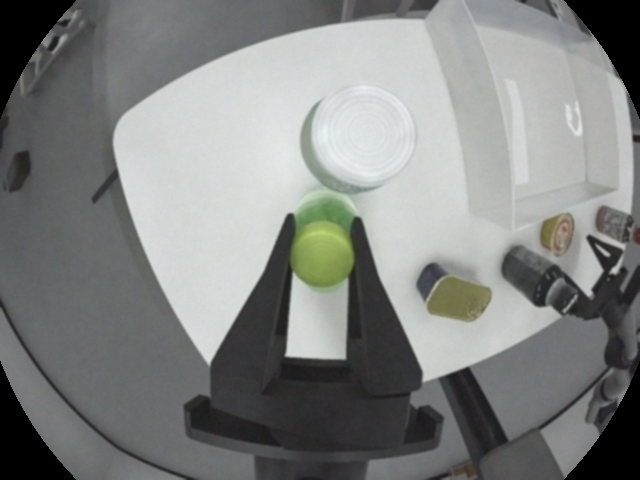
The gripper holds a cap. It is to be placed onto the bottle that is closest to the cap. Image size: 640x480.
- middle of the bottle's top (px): [324, 273]
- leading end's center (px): [322, 250]
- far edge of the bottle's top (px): [324, 293]
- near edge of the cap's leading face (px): [322, 220]
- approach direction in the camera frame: [0.01, -0.33, 0.94]
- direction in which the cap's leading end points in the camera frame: [0.03, -0.34, 0.94]
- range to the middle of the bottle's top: 13.0 cm
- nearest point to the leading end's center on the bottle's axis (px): [324, 280]
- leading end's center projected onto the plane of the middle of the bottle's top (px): [322, 245]
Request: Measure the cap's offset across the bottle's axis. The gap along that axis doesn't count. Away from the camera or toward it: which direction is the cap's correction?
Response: Away from the camera.
